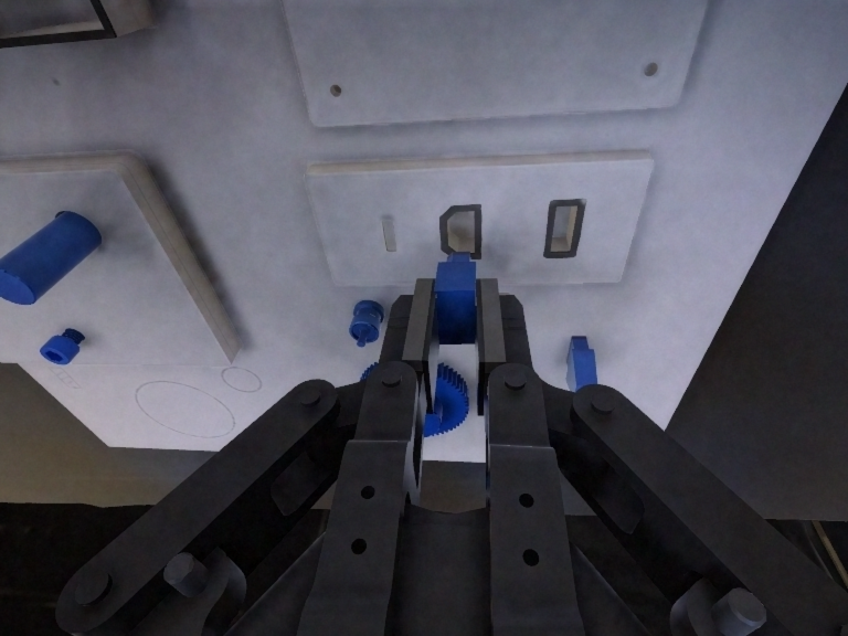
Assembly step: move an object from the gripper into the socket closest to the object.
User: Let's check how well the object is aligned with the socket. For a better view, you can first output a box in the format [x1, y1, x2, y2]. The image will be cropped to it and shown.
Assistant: [360, 180, 570, 390]
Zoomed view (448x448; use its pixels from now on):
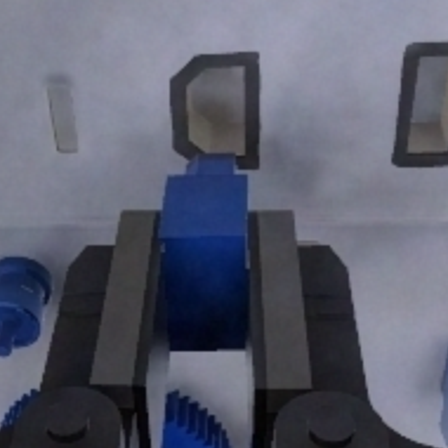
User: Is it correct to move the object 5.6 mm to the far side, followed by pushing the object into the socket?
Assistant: Not yet. That move goes the wrong way. Swing the object's rear end 5 deg to the far side, pivoting on its leading end. Move the object 5.6 mm to the near side. Then push it straight in.
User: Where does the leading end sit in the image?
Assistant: x=211, y=196
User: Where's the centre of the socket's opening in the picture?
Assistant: x=216, y=114
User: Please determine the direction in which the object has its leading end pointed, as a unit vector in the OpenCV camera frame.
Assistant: [0.09, -0.62, 0.78]
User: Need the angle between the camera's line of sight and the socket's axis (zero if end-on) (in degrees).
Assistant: 32 deg
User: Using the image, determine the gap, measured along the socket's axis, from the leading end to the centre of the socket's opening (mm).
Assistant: 16.4 mm
